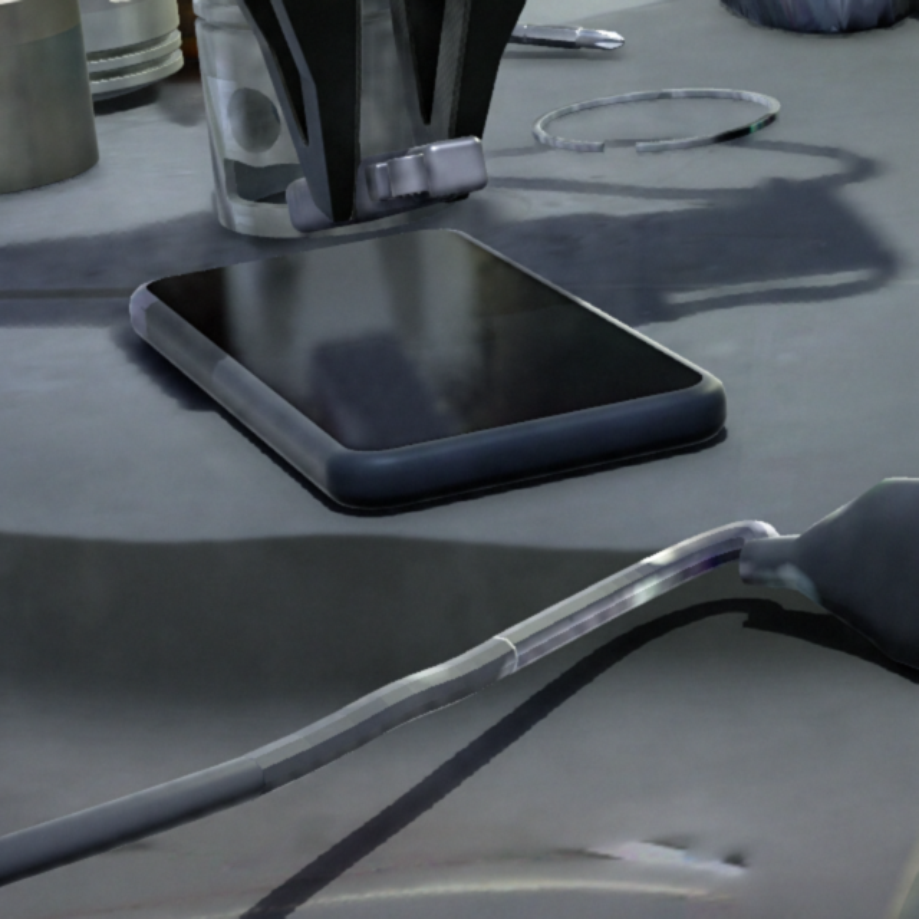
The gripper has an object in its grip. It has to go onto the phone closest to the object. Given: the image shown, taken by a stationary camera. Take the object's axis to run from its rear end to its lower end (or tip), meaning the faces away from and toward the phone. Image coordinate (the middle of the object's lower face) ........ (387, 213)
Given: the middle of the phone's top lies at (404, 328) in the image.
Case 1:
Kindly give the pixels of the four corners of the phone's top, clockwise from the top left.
(121, 282), (451, 220), (736, 382), (344, 463)

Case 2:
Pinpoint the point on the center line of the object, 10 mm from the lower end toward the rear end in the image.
(378, 163)

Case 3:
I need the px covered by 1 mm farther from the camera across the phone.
1.4

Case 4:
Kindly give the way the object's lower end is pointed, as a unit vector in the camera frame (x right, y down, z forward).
[0.18, 0.98, 0.05]

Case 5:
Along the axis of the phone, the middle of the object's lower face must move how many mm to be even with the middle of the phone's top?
22 mm

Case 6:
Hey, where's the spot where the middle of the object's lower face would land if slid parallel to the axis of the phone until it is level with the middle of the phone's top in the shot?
(398, 320)

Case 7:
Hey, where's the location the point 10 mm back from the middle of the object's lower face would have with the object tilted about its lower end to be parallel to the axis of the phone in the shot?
(382, 164)

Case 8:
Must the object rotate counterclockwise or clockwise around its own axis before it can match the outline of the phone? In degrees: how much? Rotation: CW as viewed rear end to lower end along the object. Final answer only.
counterclockwise, 1 deg

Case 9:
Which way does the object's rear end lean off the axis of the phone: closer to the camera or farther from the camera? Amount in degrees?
farther, 15 deg

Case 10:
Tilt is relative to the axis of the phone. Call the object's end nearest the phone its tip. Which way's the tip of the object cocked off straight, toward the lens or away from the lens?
Toward

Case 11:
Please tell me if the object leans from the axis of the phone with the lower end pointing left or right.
right

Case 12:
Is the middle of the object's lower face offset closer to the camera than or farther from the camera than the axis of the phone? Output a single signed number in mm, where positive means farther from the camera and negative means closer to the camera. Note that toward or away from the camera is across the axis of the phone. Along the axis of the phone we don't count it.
+6

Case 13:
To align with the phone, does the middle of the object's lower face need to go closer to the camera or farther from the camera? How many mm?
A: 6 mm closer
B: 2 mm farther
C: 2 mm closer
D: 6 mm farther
A
